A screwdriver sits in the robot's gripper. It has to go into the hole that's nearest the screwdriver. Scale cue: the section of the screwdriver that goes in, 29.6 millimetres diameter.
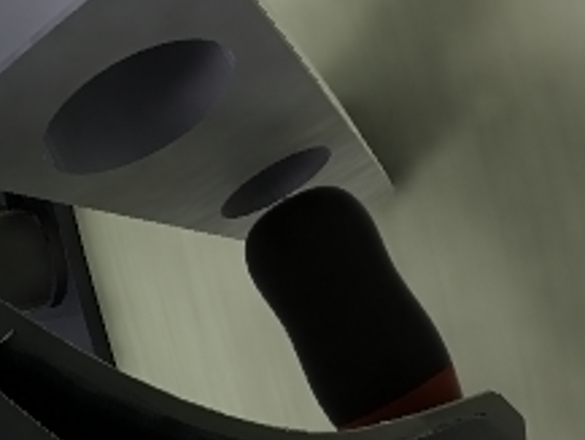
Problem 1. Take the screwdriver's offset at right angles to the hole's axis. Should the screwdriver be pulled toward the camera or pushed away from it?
pushed
